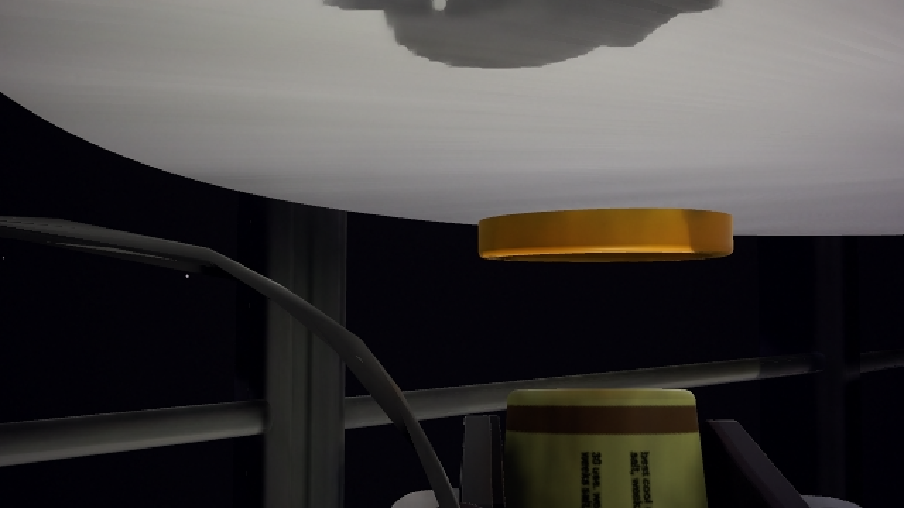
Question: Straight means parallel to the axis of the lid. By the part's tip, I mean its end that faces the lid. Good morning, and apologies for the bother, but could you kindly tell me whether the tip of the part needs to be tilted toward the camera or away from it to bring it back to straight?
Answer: Toward

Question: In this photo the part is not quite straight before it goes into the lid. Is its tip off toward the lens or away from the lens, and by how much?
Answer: Away from the lens, 7°

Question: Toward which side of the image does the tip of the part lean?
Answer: Left

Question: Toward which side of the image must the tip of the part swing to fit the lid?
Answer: Right

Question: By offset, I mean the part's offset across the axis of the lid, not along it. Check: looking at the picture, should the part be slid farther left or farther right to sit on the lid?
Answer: Farther right

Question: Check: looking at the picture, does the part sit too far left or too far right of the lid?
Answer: Too far left
